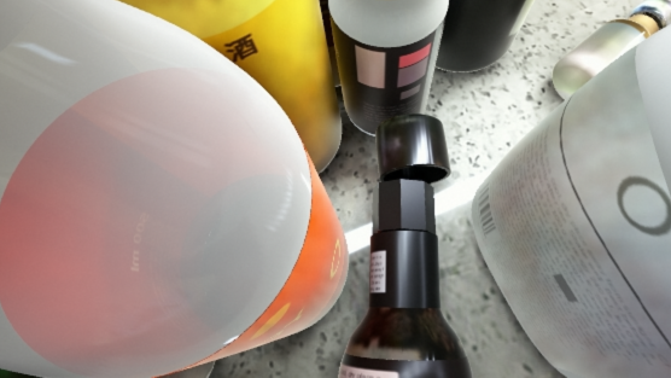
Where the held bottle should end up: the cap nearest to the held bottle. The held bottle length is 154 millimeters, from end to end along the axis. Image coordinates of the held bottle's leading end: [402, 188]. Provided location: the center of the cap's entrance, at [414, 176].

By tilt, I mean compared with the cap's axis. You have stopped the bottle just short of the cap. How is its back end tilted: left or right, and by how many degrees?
Left, 5°
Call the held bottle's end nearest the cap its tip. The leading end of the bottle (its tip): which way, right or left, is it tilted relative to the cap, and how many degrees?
Right, 5°
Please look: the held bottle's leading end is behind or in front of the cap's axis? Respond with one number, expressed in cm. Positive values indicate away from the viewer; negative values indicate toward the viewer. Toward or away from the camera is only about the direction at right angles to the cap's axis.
0.16
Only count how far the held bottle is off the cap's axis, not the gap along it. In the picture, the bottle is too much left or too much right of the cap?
Too much left
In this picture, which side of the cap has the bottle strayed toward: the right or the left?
It has strayed toward the left.
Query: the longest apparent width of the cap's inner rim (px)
64 px
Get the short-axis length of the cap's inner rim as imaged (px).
18 px
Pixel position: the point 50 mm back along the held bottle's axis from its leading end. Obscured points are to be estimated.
[404, 303]
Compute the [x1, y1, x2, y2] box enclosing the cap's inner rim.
[383, 165, 446, 185]
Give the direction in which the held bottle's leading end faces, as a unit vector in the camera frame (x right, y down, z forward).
[0.02, -0.93, 0.35]
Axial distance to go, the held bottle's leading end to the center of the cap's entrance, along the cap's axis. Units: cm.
0.47 cm
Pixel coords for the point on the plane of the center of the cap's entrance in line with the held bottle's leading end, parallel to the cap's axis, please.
[401, 178]
